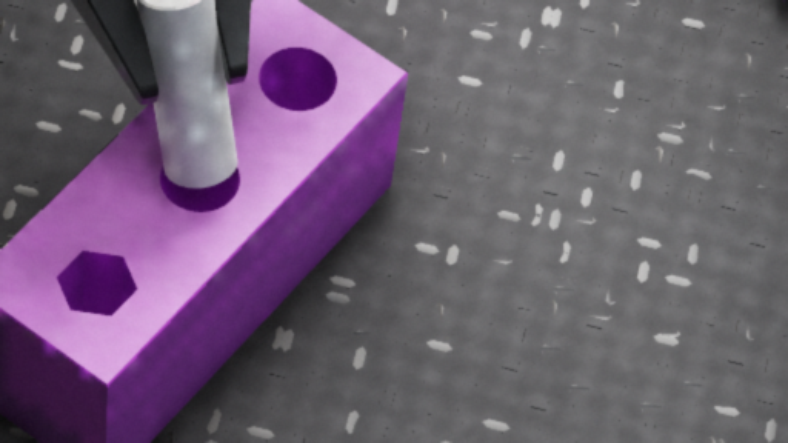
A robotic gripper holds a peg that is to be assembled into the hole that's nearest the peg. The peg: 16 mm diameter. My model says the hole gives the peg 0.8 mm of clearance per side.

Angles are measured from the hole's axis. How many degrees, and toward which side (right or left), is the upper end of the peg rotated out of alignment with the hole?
10° to the left
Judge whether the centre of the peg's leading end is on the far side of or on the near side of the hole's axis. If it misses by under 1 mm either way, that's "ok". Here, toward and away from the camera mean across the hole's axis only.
ok
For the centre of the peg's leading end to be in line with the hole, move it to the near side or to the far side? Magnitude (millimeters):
near side, 0.2 mm
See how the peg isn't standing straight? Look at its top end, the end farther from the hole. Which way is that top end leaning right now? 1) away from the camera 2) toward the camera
1
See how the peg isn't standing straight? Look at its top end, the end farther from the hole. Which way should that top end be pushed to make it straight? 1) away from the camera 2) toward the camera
2
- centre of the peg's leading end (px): [201, 166]
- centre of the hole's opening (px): [199, 178]
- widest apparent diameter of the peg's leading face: 74 px
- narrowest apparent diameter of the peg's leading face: 46 px
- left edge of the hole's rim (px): [159, 175]
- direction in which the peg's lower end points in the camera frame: [0.08, 0.76, 0.65]
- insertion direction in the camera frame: [-0.09, 0.54, 0.84]
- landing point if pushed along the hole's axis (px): [200, 177]
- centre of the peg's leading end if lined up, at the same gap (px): [200, 166]
